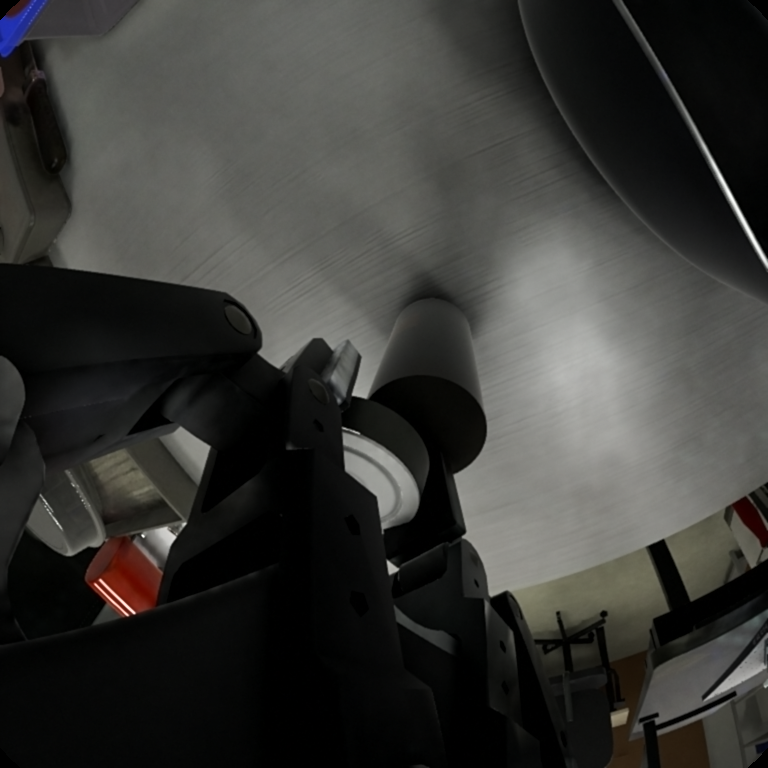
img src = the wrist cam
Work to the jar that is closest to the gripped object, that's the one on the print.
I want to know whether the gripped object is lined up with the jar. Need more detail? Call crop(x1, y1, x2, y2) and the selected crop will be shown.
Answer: crop(160, 250, 540, 630)
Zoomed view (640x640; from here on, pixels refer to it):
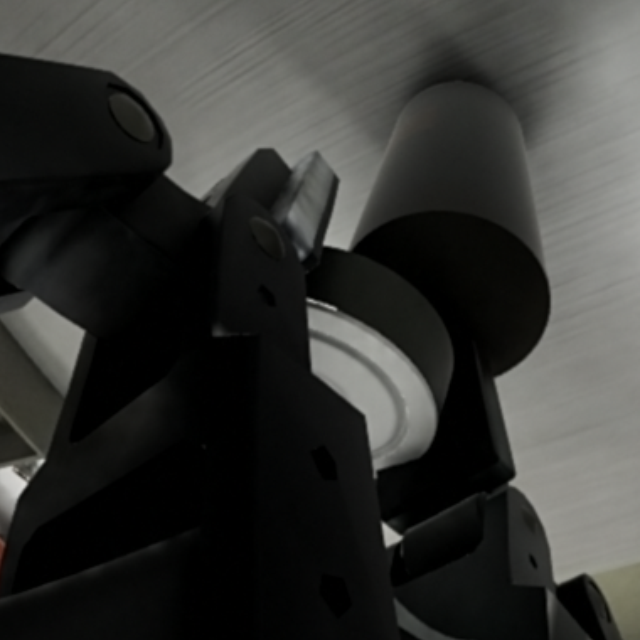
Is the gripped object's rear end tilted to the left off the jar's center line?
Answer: yes
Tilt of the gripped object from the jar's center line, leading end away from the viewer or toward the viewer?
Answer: toward
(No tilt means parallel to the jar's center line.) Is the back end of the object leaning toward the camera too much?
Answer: No
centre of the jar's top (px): [441, 308]
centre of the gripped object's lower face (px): [333, 343]
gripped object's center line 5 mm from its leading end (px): [323, 364]
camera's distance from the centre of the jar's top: 11.4 cm
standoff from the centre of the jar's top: 15 mm
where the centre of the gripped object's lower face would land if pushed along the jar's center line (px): [350, 294]
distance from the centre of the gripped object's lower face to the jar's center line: 17 mm
